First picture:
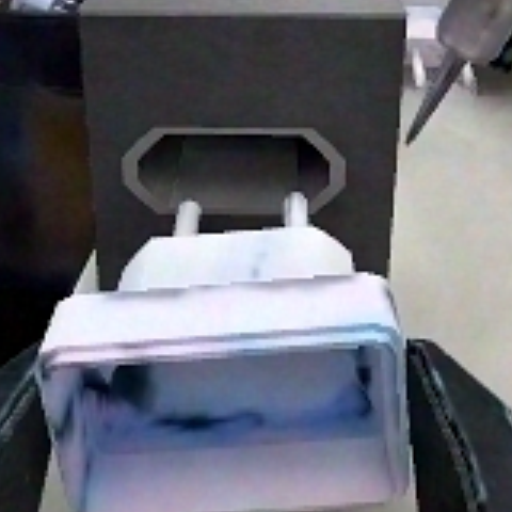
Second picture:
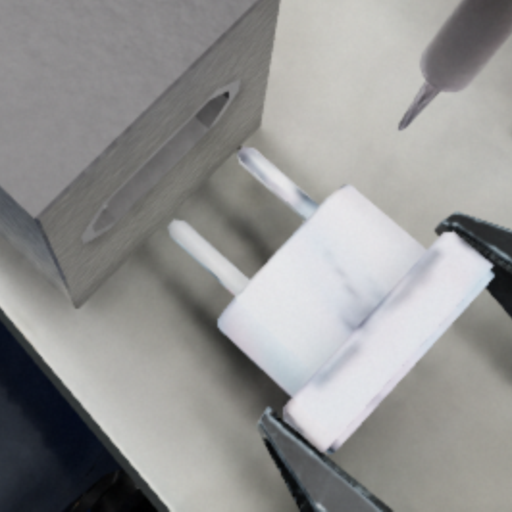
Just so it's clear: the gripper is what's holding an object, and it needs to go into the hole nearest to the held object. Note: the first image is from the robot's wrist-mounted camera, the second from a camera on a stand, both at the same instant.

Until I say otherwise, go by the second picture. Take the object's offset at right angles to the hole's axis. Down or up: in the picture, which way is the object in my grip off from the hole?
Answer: up

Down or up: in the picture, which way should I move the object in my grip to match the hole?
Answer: down

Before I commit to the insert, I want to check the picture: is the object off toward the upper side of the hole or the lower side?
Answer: It's off toward the upper side in the picture.
